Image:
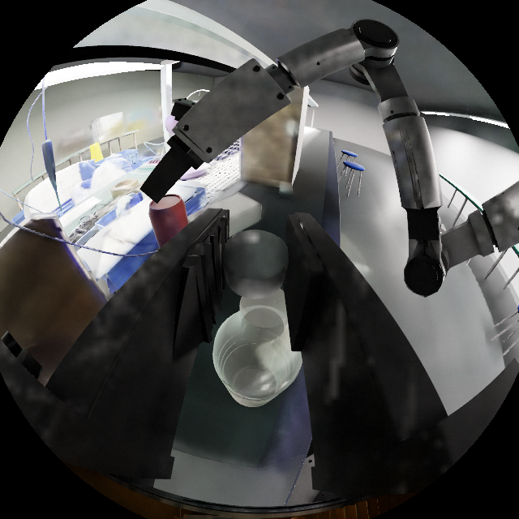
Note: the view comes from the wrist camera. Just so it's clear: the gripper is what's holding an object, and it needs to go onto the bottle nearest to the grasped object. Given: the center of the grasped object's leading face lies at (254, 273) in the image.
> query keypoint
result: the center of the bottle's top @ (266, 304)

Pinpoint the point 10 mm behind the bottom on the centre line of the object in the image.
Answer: (255, 258)
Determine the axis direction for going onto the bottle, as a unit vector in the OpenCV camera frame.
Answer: [-0.06, 0.72, 0.69]
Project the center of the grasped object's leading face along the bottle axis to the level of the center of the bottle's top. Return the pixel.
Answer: (254, 286)
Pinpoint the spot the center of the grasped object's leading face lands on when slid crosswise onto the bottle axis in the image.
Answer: (267, 292)
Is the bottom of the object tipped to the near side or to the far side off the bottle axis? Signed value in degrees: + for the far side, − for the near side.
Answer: 7
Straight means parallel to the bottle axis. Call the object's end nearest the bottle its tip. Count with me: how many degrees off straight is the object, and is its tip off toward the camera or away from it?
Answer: 7 degrees, away from the camera.
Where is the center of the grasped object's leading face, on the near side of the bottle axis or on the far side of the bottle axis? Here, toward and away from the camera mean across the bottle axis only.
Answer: Far side
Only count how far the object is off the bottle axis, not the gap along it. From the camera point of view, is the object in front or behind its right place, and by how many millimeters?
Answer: Behind, 9.1 mm
